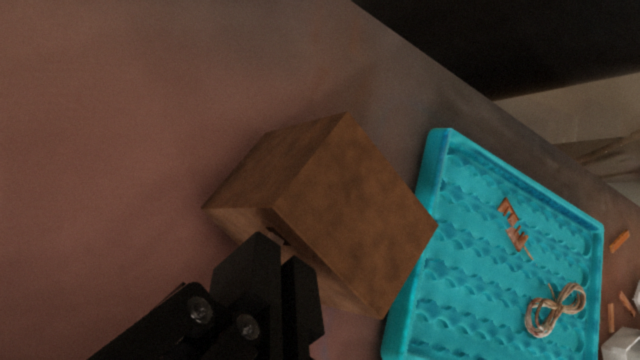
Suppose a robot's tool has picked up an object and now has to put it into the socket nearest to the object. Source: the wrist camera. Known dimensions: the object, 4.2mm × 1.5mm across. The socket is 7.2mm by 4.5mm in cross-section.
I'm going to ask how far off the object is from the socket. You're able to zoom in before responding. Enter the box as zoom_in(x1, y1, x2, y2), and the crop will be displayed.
zoom_in(230, 180, 330, 280)
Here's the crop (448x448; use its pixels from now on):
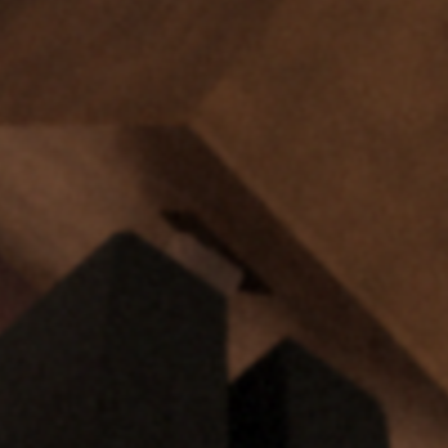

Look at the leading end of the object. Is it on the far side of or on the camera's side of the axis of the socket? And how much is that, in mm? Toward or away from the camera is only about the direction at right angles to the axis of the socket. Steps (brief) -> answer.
Leading end at (211, 252), socket at (215, 252)
Gap along the axis ≈ 1.1 mm
Pushed straight in, it lands at (222, 236)
Its miss has a component of 16.9 px towards the camera
Scale that way ≈ 5.52 px/mm
Offset = 16.9 / 5.52 = 3.1 mm
Final answer: camera's side, 3.1 mm

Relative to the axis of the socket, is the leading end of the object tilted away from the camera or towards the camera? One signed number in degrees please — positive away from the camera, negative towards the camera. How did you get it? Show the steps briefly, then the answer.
Leading end at (211, 252)
10 mm back along its center line: (121, 412)
If it were straight, that would be at (100, 397)
The difference has a component of 0.7 px away from the camera
At about 4.36 px/mm, that's 0.7 / 4.36 = 0.2 mm
Its rear end leans asin(0.2 / 10) = 1° that way, so its leading end points towards the camera
Final answer: -1

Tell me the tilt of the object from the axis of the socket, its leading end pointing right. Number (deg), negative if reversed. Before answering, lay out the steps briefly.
Leading end at (211, 252)
10 mm back along its center line: (121, 412)
If it were straight, that would be at (100, 397)
The difference has a component of 25.2 px right
At about 18.97 px/mm, that's 25.2 / 18.97 = 1.3 mm
Its rear end leans asin(1.3 / 10) = 7° that way, so its leading end points left
Final answer: -7
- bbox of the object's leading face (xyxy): [175, 229, 247, 273]
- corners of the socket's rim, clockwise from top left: (154, 209), (193, 211), (277, 296), (236, 291)
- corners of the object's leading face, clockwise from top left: (175, 232), (185, 229), (247, 271), (236, 273)
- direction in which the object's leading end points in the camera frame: [0.44, -0.80, 0.41]
